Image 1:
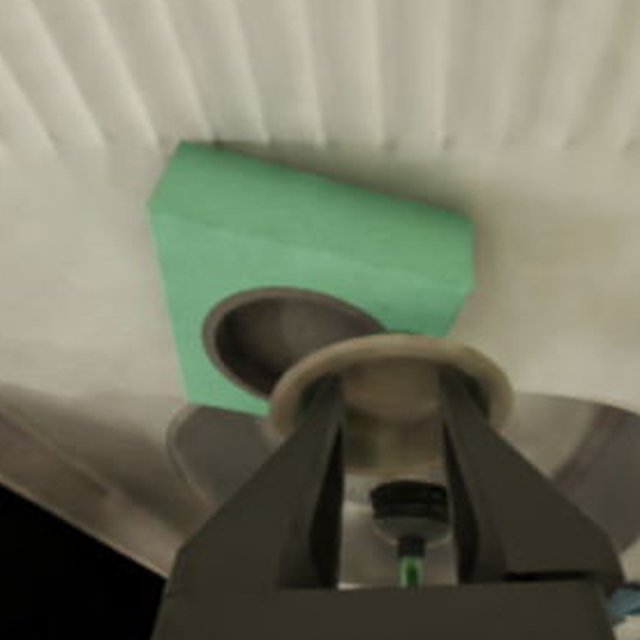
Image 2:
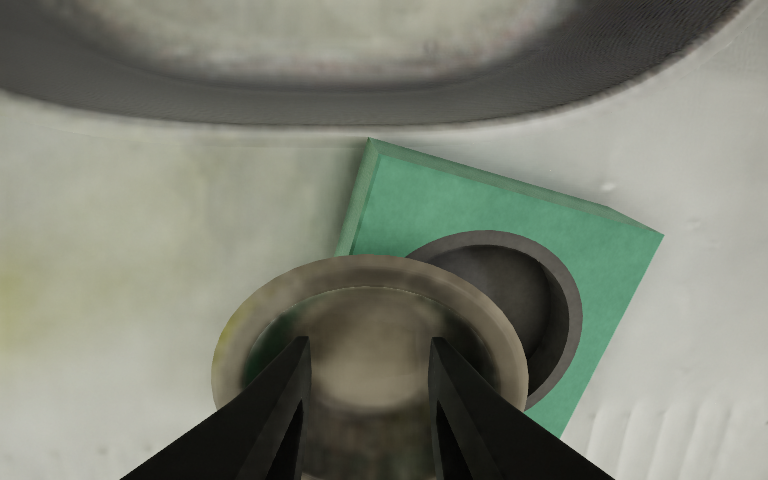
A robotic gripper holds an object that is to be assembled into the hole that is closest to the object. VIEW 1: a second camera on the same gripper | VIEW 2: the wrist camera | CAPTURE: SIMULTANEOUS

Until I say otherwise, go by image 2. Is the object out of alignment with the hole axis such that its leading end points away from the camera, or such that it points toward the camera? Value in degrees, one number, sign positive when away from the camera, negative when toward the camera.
-1

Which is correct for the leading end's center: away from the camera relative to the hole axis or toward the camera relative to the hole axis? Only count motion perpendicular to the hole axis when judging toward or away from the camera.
Toward

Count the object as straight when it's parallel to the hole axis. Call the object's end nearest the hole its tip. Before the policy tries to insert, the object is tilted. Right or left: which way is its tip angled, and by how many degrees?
Right, 8 degrees
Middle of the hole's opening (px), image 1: (303, 359)
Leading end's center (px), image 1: (389, 374)
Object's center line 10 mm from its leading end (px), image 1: (391, 400)
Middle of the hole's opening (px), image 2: (471, 339)
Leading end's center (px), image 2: (371, 349)
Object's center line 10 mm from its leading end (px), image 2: (370, 375)
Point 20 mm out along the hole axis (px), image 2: (497, 387)
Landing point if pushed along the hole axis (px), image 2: (370, 341)
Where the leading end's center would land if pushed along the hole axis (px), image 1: (390, 365)
